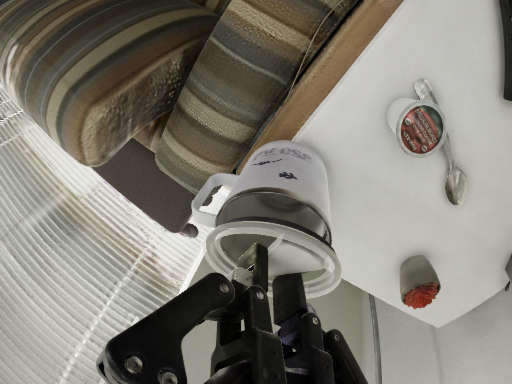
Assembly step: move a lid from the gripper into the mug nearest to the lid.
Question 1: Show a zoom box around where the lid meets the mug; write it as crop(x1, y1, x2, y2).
crop(160, 80, 410, 330)
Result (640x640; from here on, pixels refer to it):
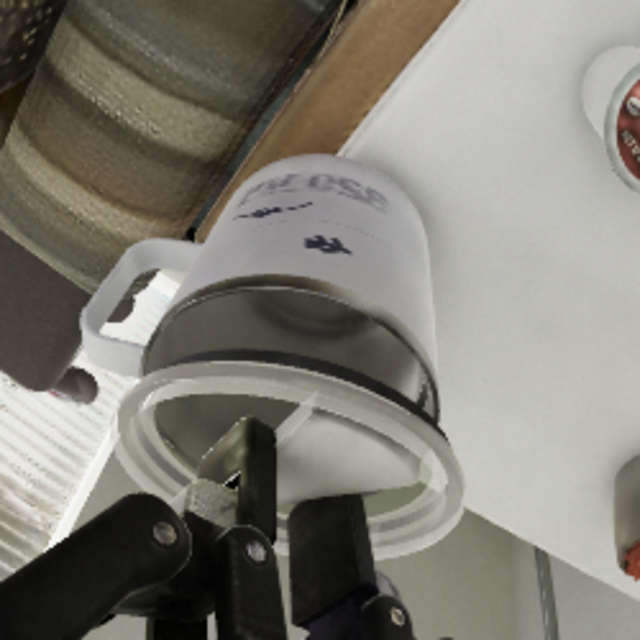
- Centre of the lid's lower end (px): [289, 455]
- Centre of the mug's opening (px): [284, 415]
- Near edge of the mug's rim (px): [310, 295]
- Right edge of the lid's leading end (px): [444, 491]
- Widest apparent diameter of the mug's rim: 295 px
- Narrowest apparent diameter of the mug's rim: 205 px
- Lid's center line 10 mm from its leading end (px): [280, 489]
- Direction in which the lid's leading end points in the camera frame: [0.27, -0.67, 0.69]
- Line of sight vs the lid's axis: 61°
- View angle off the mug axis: 47°
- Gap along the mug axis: 18.6 mm
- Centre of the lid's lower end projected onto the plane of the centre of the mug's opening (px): [300, 406]
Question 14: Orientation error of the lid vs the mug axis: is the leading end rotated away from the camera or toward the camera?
Toward
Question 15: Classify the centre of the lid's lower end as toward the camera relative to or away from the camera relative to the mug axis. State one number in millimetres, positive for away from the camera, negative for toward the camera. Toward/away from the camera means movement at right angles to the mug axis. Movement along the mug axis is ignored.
-5.4
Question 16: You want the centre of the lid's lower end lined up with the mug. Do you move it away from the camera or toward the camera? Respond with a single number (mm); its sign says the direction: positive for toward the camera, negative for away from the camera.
-5.4
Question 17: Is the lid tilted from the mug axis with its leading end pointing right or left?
Right
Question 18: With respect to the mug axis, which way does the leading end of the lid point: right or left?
Right
